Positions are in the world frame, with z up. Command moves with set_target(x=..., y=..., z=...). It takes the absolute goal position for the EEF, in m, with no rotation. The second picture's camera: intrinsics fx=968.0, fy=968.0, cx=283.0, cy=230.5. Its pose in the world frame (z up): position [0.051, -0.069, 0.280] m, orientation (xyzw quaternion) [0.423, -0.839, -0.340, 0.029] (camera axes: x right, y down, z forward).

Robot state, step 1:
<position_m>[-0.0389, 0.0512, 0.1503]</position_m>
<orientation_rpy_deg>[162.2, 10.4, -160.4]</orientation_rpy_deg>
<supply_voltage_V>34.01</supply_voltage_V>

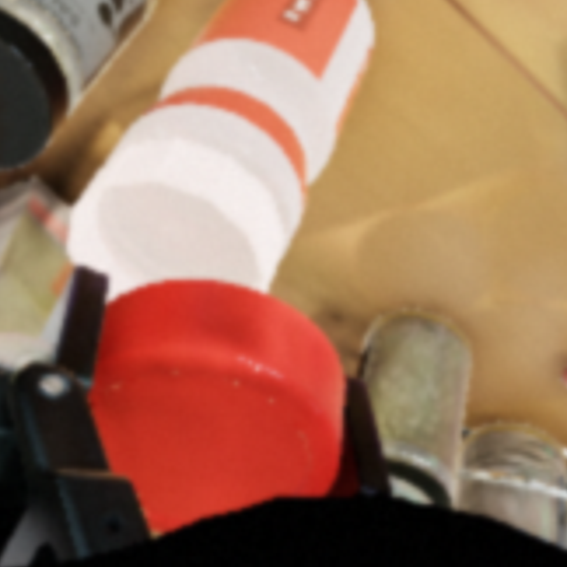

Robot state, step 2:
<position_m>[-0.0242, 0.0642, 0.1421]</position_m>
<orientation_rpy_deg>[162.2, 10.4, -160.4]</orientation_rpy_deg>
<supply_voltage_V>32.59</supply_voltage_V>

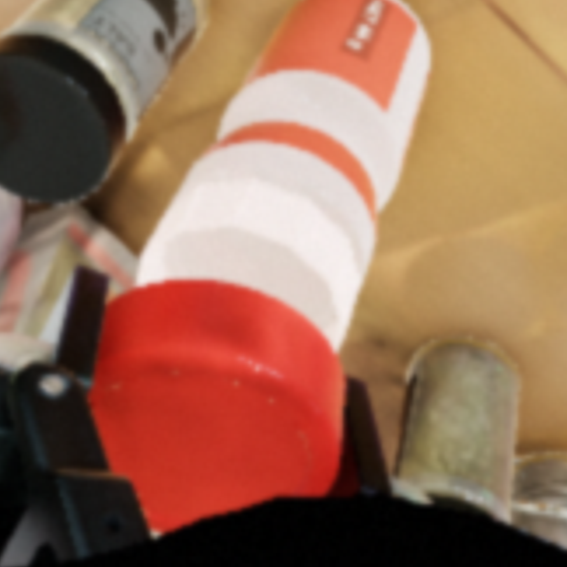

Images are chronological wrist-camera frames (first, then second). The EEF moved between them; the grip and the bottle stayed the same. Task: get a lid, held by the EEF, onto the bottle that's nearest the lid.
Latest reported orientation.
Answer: [162.2, 10.4, -160.4]

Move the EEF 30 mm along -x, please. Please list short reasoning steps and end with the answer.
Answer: Now at [-0.0242, 0.0642, 0.1421]
Move by [-0.0300, 0.0000, 0.0000]
x: -0.0242 - 0.0300 = -0.0542
y: 0.0642 + 0.0000 = 0.0642
z: 0.1421 + 0.0000 = 0.1421
So: set_target(x=-0.0542, y=0.0642, z=0.1421)

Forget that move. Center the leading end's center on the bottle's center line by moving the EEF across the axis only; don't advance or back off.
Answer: set_target(x=-0.0244, y=0.0644, z=0.1421)
